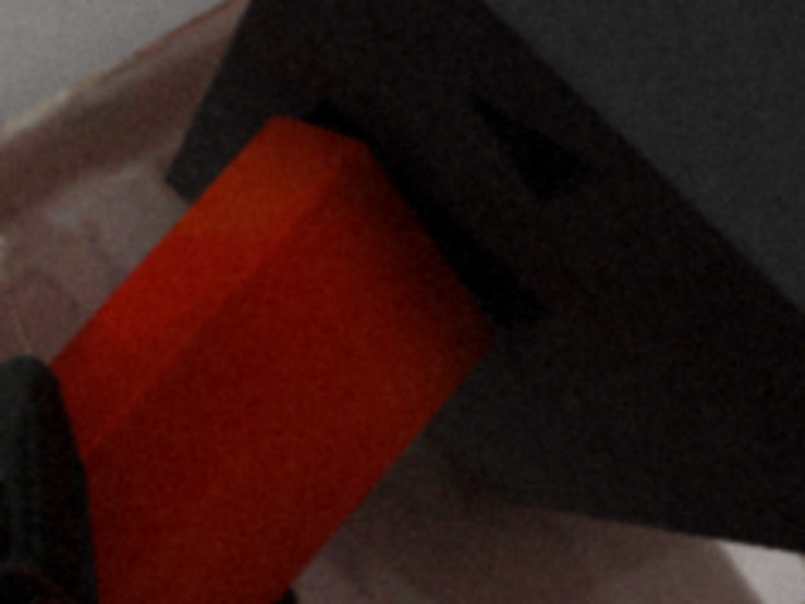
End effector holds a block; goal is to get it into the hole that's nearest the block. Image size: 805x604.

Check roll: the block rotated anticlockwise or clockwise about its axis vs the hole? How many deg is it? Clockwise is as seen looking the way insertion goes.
clockwise, 33°
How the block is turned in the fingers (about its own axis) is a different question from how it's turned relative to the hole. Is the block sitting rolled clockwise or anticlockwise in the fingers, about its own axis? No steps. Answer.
clockwise
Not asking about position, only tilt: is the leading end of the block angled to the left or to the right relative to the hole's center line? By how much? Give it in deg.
left, 1°
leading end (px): (392, 226)
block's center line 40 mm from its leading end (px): (119, 536)
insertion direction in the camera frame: [0.67, -0.73, 0.13]
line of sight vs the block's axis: 74°
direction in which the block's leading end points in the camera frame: [0.65, -0.74, 0.13]
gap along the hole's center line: 2.3 mm
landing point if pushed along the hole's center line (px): (408, 208)
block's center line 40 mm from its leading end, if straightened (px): (115, 532)
